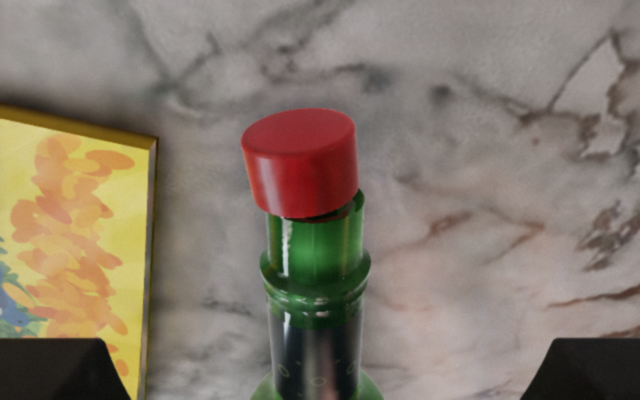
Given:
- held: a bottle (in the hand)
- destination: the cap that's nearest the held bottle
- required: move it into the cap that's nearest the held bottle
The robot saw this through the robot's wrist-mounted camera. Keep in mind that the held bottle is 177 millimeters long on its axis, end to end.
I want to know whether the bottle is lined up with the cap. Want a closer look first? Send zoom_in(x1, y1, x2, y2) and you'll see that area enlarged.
zoom_in(150, 20, 530, 400)
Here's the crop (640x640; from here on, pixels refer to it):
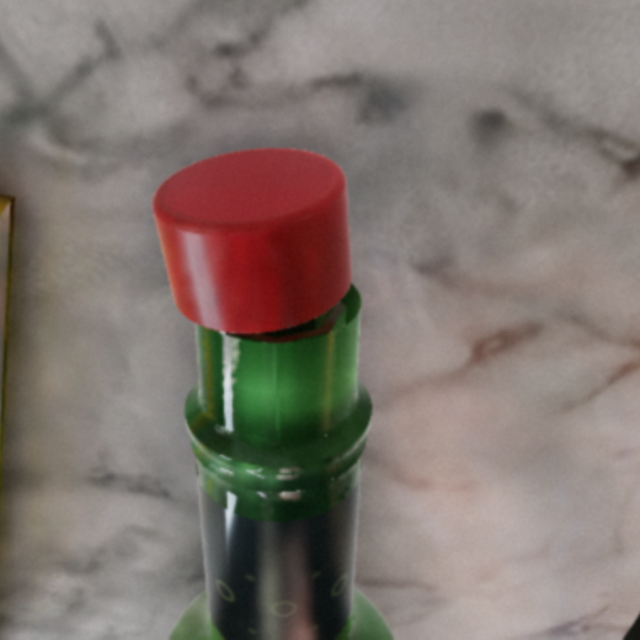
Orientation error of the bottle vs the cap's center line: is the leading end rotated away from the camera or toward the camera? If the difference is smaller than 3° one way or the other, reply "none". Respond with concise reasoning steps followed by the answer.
Leading end at (277, 298)
50 mm back along its center line: (280, 559)
If it were straight, that would be at (310, 538)
The difference has a component of 18.0 px toward the camera
At about 4.97 px/mm, that's 18.0 / 4.97 = 3.6 mm
Its tail end leans asin(3.6 / 50) = 4° that way, so its leading end points away from the camera
Final answer: Away
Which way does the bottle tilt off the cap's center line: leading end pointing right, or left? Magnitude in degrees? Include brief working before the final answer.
Leading end at (277, 298)
50 mm back along its center line: (280, 559)
If it were straight, that would be at (310, 538)
The difference has a component of 32.8 px left
At about 5.85 px/mm, that's 32.8 / 5.85 = 5.6 mm
Its tail end leans asin(5.6 / 50) = 6° that way, so its leading end points right
Final answer: 6° right
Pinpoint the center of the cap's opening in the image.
(262, 280)
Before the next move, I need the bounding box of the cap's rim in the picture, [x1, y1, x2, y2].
[177, 238, 349, 332]
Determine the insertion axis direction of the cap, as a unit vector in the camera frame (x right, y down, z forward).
[-0.11, -0.83, -0.55]
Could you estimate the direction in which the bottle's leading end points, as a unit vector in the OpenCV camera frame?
[0.00, -0.88, -0.48]
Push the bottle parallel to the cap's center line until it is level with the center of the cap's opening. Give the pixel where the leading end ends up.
(274, 278)
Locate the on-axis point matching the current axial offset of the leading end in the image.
(265, 300)
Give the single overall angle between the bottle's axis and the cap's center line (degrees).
8
